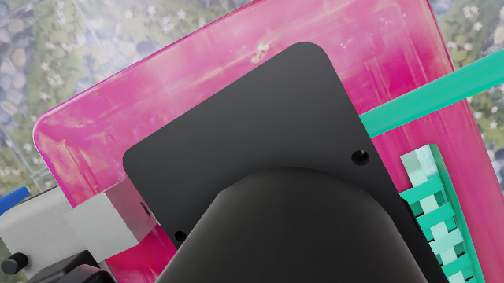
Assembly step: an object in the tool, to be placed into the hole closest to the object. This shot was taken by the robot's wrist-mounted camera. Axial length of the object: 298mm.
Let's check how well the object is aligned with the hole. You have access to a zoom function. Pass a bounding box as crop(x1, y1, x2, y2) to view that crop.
crop(110, 170, 210, 270)
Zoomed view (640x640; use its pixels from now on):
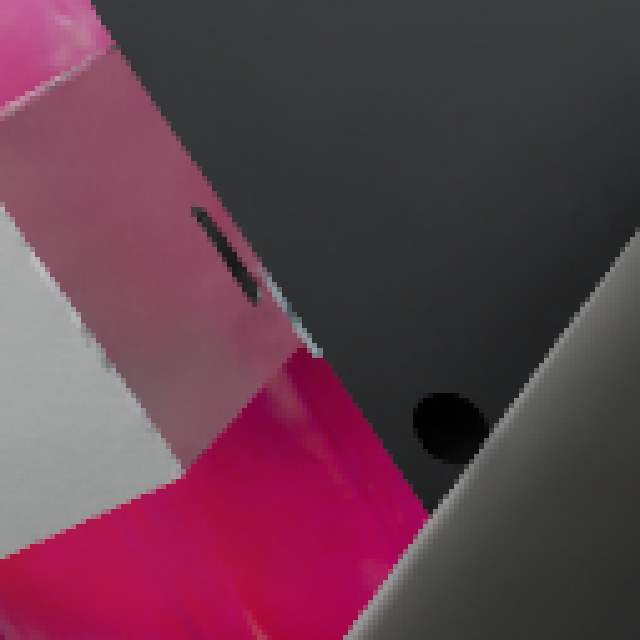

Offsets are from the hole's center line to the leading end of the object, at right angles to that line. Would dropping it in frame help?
No

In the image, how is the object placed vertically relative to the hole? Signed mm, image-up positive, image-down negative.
-11 mm

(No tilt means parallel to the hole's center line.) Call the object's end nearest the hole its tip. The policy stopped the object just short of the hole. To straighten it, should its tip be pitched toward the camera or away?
Its tip should be pitched toward the camera.

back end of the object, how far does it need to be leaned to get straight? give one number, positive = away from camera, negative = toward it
+10°
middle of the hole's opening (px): (227, 254)
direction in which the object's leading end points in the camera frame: [-0.81, 0.41, 0.42]
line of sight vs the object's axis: 40 degrees
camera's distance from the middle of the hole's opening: 25.8 cm
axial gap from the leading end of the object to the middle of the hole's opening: 7 mm
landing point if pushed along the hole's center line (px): (247, 330)
